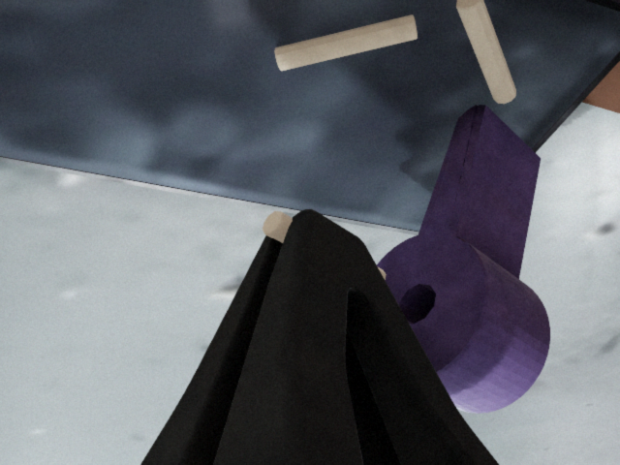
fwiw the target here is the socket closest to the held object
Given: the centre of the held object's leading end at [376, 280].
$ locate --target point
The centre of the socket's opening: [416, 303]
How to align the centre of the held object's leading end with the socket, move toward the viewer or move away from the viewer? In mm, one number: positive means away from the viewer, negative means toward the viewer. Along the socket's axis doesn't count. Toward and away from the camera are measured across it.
3.9
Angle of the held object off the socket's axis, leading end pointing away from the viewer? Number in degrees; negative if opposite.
-1
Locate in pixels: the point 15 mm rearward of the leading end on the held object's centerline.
[320, 249]
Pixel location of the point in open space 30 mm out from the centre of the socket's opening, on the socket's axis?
[315, 245]
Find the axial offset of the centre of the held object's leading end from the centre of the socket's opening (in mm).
16.8 mm
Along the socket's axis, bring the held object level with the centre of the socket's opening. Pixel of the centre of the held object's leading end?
[429, 310]
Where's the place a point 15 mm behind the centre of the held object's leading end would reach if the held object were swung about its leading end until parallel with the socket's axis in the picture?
[321, 248]
